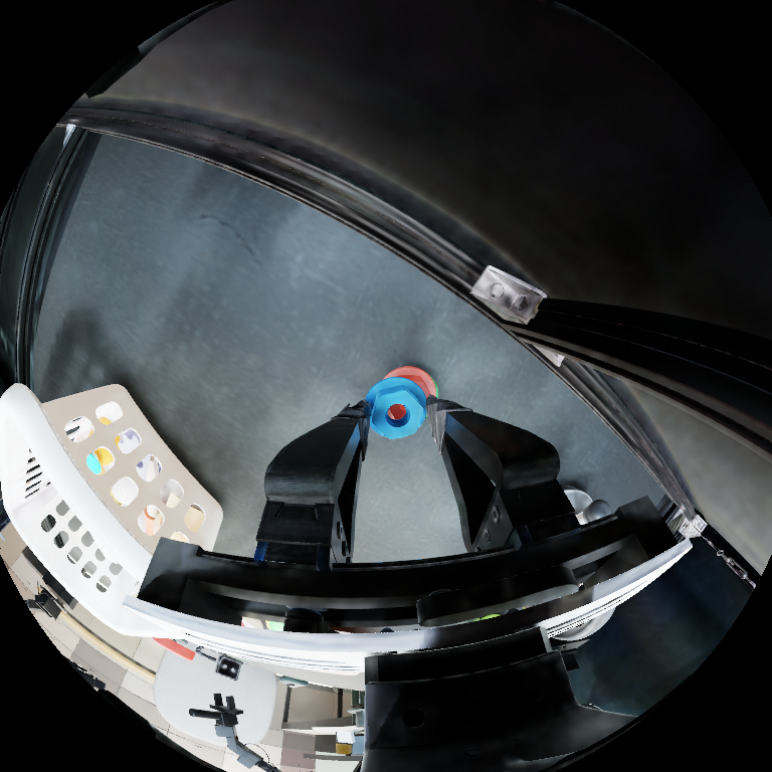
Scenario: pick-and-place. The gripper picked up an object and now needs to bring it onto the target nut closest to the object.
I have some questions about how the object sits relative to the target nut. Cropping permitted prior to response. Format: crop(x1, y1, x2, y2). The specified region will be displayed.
crop(340, 360, 470, 490)
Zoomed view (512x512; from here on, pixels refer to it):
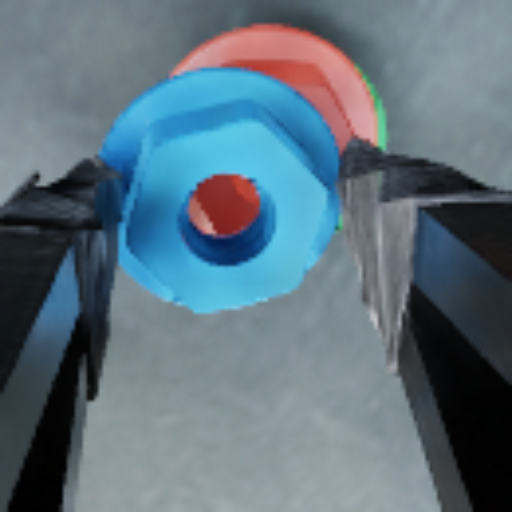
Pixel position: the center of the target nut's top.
x=274, y=166
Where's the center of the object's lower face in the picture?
x=219, y=188
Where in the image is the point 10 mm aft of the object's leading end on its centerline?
x=225, y=212
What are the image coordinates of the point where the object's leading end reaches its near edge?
x=183, y=70
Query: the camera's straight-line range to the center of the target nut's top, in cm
15.9 cm
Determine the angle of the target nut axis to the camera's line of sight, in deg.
22 deg
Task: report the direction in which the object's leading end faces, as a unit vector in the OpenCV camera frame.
[-0.06, -0.24, 0.97]
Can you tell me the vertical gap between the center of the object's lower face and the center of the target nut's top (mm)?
3.3 mm
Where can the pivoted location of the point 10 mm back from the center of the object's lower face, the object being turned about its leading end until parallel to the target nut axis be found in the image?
x=225, y=218
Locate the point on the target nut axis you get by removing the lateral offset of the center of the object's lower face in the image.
x=277, y=174
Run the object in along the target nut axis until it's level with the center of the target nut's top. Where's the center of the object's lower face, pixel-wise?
x=217, y=180
